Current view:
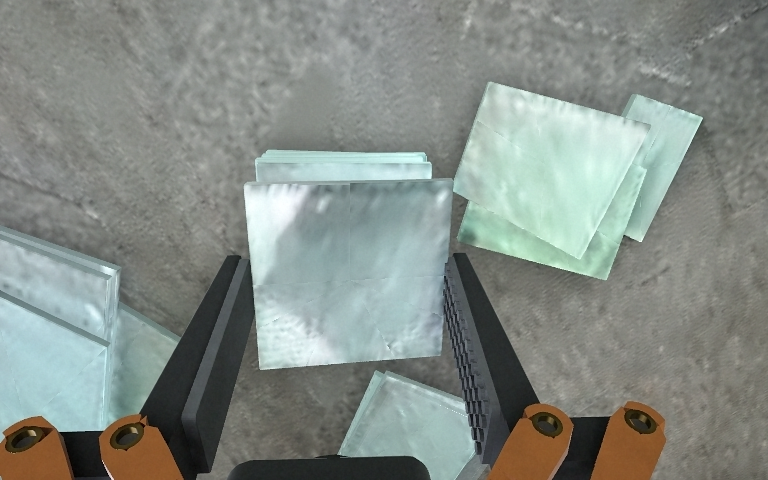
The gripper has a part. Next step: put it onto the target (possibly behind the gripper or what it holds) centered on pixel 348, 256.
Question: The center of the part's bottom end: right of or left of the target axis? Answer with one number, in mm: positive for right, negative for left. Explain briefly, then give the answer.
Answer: Leading end at [350, 277], target at [348, 256]
Gap along the axis ≈ 18.5 mm
Pushed straight on, it lands at [350, 257]
Its miss has a component of 2.0 px right
Scale that way ≈ 2.7 px/mm
Offset = 2.0 / 2.7 = 0.7 mm
So: 0.7
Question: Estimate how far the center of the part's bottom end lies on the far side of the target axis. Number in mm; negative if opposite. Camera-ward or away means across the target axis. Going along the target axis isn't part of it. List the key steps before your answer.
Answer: Leading end at [350, 277], target at [348, 256]
Gap along the axis ≈ 18.5 mm
Pushed straight on, it lands at [350, 257]
Its miss has a component of 0.2 px away from the camera
Scale that way ≈ 2.51 px/mm
Offset = 0.2 / 2.51 = 0.1 mm
So: 0.1
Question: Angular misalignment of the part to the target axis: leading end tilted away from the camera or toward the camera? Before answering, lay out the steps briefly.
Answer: Leading end at [350, 277]
10 mm back along its center line: [349, 291]
If it were straight, that would be at [350, 289]
The difference has a component of 1.6 px away from the camera
At about 2.87 px/mm, that's 1.6 / 2.87 = 0.6 mm
Its rear end leans asin(0.6 / 10) = 3° that way, so its leading end points toward the camera
So: Toward
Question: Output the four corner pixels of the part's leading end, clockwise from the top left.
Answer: [244, 177], [452, 178], [439, 359], [261, 361]
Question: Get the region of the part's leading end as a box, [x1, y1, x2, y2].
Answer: [244, 177, 452, 361]
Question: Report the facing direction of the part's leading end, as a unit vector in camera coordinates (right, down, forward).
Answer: [-0.04, -0.38, 0.92]
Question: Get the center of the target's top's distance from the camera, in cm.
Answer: 18.3 cm
